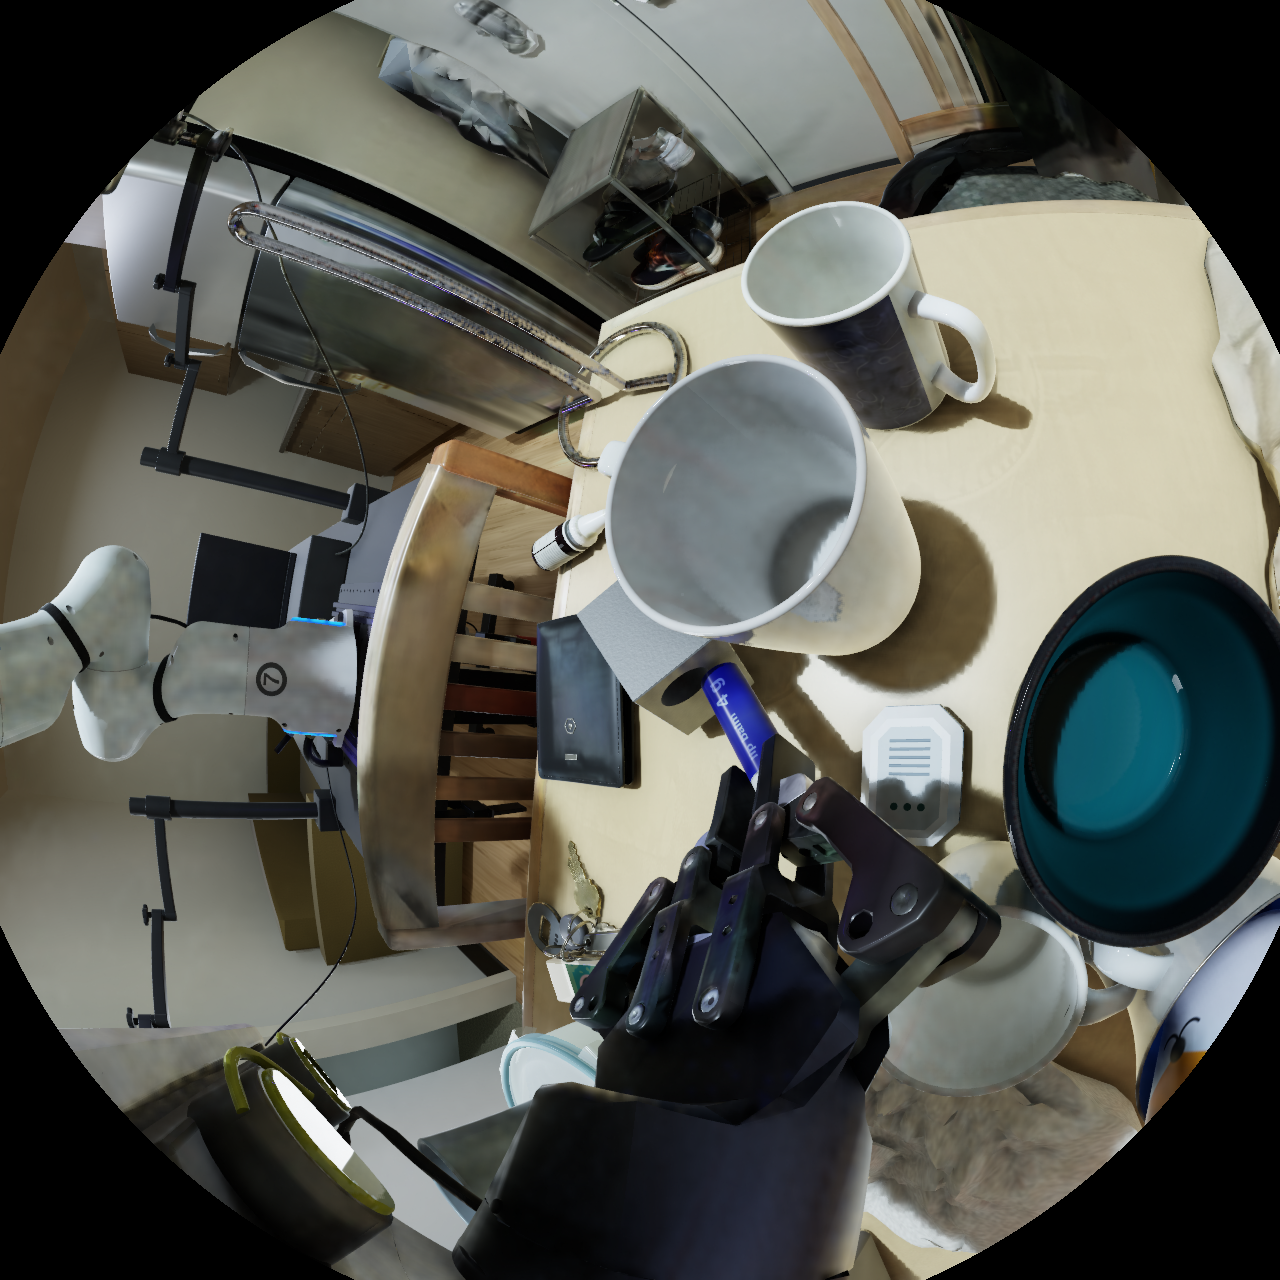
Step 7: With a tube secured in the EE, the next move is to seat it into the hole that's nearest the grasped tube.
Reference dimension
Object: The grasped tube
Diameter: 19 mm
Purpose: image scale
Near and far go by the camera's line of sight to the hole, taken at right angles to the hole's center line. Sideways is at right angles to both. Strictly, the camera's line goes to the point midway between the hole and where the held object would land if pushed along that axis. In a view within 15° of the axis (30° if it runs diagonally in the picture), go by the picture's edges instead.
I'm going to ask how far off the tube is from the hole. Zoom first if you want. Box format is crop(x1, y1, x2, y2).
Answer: crop(620, 570, 810, 760)
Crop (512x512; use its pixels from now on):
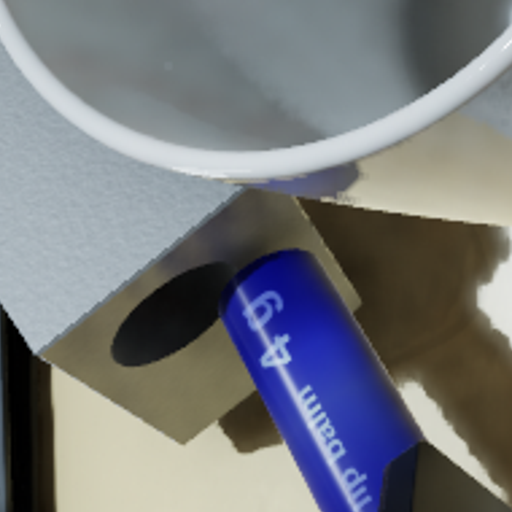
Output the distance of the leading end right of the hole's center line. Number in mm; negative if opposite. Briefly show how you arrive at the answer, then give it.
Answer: Leading end at (269, 288), hole at (176, 316)
Gap along the axis ≈ 3.9 mm
Pushed straight in, it lands at (256, 271)
Its miss has a component of 90.5 px right
Scale that way ≈ 6.1 px/mm
Offset = 90.5 / 6.1 = 14.8 mm
=> +14.8
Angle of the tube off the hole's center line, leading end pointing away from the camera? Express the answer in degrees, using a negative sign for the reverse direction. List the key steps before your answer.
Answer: If it were straight, the tube would be seen about 67° from end-on
It's seen about 55° from end-on
Its back end leans 67 - 55 = 12° closer to the camera, so its leading end points farther from the camera
=> +12
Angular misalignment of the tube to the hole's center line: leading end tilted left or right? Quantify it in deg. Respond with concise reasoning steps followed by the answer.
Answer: Leading end at (269, 288)
30 mm back along its center line: (348, 428)
If it were straight, that would be at (378, 426)
The difference has a component of 26.2 px left
At about 6.52 px/mm, that's 26.2 / 6.52 = 4.0 mm
Its back end leans asin(4.0 / 30) = 8° that way, so its leading end points right
=> Right, 8°
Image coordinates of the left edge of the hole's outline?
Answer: (115, 362)
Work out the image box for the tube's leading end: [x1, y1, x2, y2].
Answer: [216, 246, 321, 328]
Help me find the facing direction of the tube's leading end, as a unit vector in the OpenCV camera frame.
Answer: [-0.30, -0.66, 0.69]
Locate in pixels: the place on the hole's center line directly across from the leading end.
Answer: (189, 333)
